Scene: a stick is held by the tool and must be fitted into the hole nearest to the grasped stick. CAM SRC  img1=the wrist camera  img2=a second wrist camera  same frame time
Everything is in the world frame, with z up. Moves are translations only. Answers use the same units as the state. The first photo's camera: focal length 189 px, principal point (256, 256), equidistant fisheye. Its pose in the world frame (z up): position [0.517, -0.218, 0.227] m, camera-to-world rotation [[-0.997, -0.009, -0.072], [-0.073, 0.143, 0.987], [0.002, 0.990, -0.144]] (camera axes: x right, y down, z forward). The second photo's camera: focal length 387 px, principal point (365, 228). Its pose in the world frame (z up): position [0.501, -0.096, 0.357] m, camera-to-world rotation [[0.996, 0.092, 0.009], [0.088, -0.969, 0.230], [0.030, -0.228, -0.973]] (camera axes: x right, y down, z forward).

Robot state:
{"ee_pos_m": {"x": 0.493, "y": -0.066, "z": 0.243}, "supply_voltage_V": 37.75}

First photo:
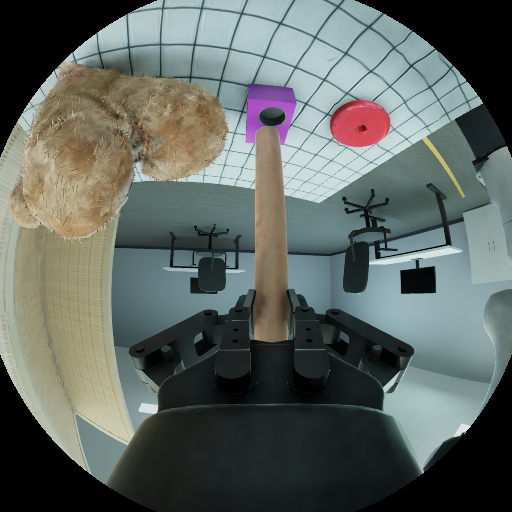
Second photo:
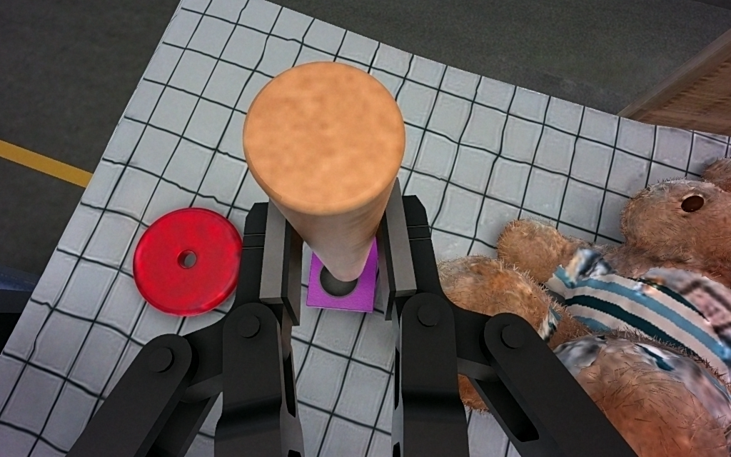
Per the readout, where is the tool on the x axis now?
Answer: 0.493
